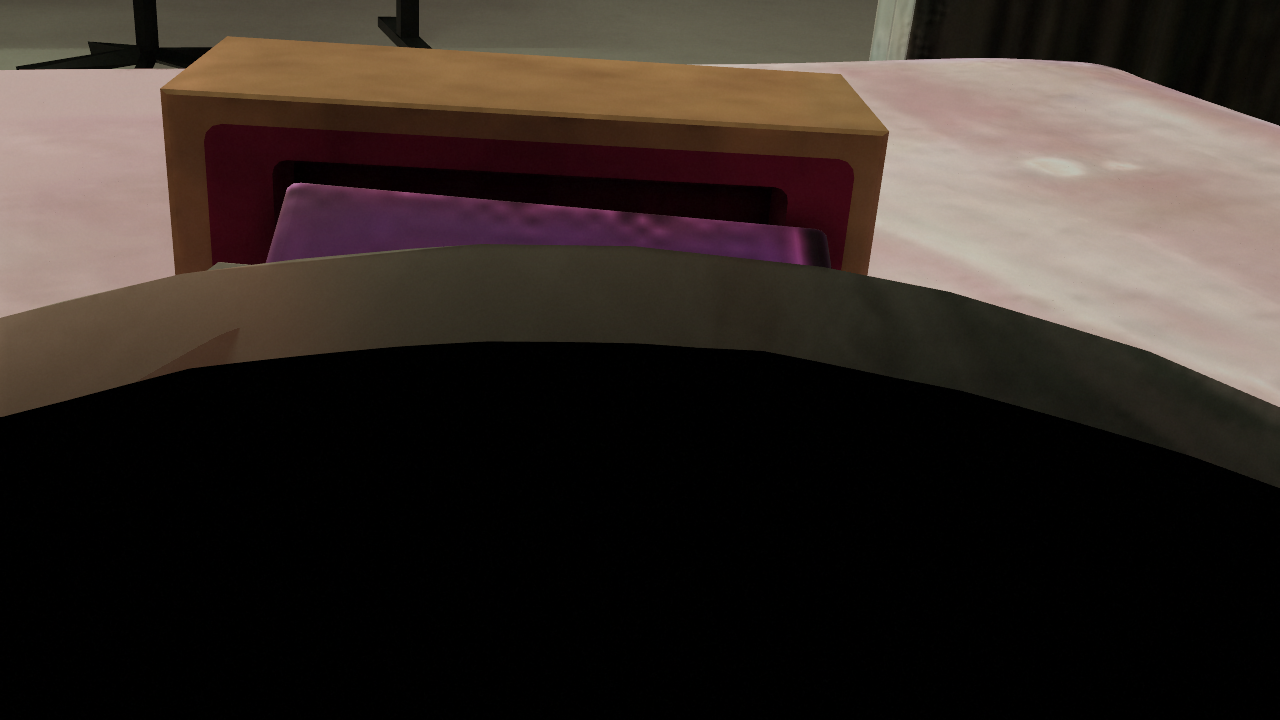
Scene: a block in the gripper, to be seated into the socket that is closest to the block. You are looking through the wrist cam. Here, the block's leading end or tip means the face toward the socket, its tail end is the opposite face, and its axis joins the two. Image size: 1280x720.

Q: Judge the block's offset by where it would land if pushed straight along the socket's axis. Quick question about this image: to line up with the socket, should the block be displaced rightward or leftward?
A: It should be displaced leftward.

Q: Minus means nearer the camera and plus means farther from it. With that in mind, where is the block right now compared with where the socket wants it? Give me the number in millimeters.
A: -3 mm

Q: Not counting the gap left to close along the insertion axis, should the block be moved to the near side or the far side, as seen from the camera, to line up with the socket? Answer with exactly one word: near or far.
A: far

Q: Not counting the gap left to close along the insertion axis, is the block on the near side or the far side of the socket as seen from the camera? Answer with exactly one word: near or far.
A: near

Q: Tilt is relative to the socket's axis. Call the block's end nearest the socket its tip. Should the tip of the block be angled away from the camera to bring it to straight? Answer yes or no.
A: yes

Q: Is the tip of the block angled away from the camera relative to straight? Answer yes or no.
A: no

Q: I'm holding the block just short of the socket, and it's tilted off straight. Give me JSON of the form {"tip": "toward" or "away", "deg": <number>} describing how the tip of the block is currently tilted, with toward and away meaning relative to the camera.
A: {"tip": "toward", "deg": 22}

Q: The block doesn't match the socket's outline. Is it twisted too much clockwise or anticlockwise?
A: clockwise
